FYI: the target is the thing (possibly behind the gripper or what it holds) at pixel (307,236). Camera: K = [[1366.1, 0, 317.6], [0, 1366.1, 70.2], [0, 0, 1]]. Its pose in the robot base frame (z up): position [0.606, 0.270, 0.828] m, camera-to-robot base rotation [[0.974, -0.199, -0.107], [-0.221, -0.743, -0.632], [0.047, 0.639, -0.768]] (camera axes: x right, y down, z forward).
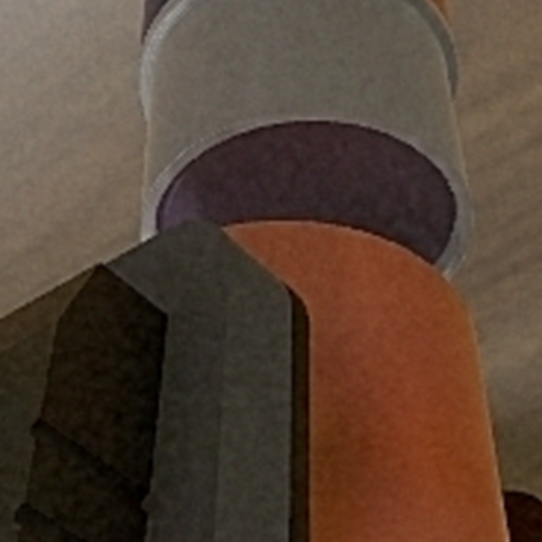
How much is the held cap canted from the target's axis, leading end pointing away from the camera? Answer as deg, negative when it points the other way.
2

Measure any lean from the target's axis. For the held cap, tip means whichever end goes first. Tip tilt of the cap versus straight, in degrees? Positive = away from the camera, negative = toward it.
+2°

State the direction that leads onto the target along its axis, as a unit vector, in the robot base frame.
[0.00, 0.00, -1.00]

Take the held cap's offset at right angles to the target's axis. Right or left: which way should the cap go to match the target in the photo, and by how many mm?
Right, 2.5 mm

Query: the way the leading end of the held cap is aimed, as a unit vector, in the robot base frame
[-0.01, -0.03, -1.00]

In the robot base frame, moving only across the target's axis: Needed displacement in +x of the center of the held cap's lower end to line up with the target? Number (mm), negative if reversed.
2.5

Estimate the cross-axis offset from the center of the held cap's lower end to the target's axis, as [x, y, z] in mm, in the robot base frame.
[2.5, -0.3, 0.0]

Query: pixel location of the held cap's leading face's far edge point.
(284, 483)

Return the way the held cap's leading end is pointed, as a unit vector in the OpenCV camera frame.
[-0.05, -0.61, 0.79]

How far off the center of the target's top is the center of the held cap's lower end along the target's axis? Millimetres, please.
11.4 mm

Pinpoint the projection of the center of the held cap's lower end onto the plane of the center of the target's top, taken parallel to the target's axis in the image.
(274, 240)

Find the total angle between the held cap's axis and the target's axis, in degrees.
2
